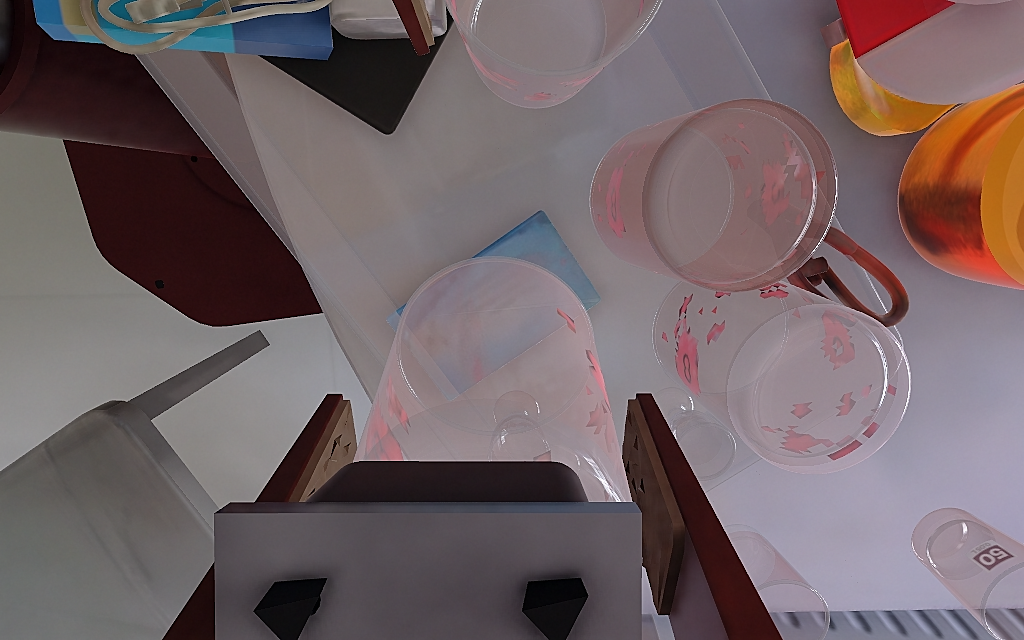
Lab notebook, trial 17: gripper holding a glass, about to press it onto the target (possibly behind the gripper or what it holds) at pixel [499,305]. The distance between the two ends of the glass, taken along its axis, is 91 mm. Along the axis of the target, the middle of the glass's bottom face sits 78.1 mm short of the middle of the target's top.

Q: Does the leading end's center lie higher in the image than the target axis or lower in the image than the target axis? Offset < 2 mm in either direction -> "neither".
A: neither
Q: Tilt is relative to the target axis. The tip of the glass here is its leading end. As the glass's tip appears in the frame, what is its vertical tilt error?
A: Tip tilted up
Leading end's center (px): (495, 351)
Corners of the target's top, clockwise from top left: (394, 310), (542, 207), (604, 300), (459, 396)
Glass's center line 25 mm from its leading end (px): (493, 388)
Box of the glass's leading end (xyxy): [395, 256, 594, 433]
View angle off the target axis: 11 degrees
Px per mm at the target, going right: 2.1
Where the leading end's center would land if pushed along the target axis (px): (497, 306)
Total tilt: 10 degrees
